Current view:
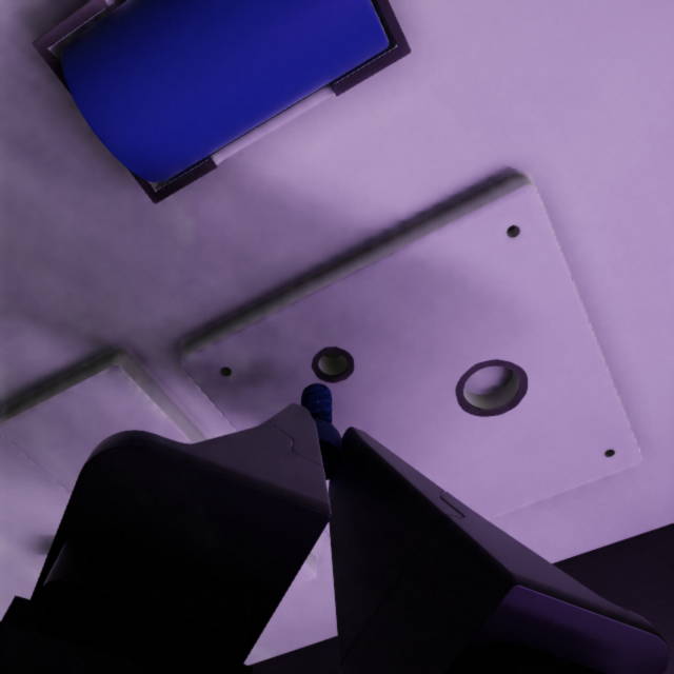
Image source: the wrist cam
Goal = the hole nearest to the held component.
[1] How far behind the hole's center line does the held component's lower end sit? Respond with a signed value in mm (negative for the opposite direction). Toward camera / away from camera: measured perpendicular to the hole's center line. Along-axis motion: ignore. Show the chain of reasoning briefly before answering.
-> Leading end at (316, 396), hole at (333, 365)
Gap along the axis ≈ 15.3 mm
Pushed straight in, it lands at (317, 363)
Its miss has a component of 1.7 px toward the viewer
Scale that way ≈ 2.76 px/mm
Offset = 1.7 / 2.76 = 0.6 mm
Answer: -0.6

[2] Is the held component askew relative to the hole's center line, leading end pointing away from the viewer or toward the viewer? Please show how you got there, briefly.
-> Leading end at (316, 396)
10 mm back along its center line: (315, 416)
If it were straight, that would be at (316, 420)
The difference has a component of 3.2 px toward the viewer
At about 2.95 px/mm, that's 3.2 / 2.95 = 1.1 mm
Its back end leans asin(1.1 / 10) = 6° that way, so its leading end points away from the viewer
Answer: away
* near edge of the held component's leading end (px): (316, 383)
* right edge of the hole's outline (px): (348, 365)
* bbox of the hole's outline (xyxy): [318, 352, 348, 377]
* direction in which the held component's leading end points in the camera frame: [-0.01, -0.45, 0.89]
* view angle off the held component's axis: 32 degrees
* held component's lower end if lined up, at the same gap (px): (333, 397)
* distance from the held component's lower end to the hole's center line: 4.7 mm
